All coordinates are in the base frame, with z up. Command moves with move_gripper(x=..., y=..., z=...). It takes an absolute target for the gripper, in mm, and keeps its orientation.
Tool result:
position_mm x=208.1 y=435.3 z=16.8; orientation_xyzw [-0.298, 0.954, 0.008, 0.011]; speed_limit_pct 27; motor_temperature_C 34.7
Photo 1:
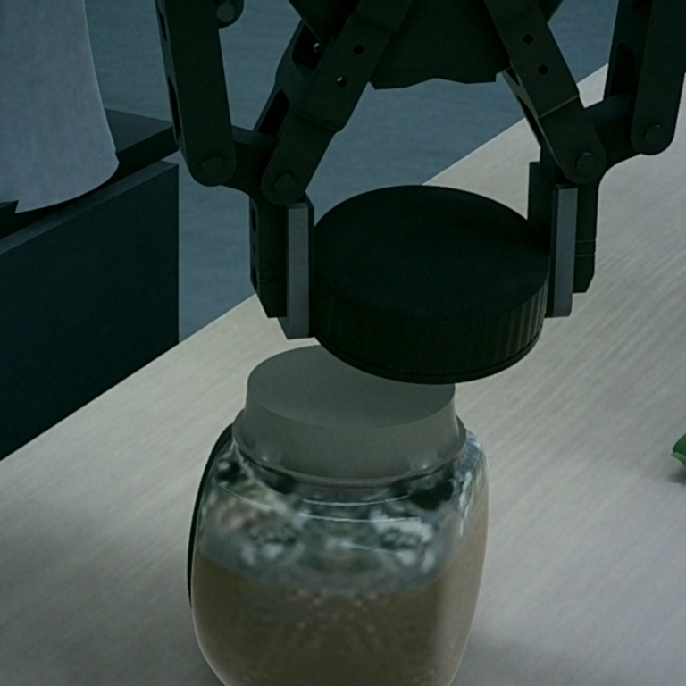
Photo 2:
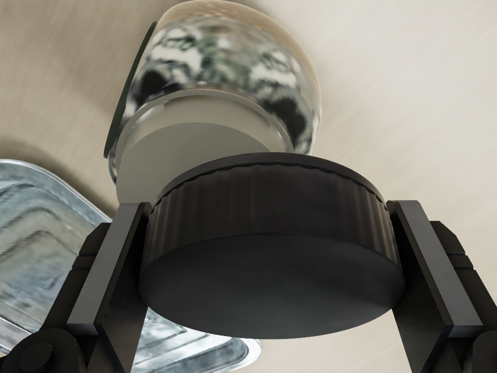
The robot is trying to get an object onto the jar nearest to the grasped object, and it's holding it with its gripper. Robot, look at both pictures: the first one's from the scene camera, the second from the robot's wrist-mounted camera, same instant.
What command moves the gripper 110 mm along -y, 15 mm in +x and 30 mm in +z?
move_gripper(x=223.1, y=325.3, z=46.8)
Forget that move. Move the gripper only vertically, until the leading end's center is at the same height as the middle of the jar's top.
move_gripper(x=208.1, y=435.3, z=-1.5)
